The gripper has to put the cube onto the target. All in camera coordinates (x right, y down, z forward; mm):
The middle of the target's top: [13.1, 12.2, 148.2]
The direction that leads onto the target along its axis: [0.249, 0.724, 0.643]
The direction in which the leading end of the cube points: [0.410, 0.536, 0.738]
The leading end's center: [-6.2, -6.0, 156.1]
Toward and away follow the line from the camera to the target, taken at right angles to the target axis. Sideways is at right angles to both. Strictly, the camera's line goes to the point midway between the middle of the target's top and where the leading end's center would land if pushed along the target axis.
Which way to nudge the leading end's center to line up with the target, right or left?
Right

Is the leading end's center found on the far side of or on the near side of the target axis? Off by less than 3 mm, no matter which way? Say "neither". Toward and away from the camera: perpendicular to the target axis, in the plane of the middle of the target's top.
Far side

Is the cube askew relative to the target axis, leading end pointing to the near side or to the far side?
Far side

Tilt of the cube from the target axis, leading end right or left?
Right
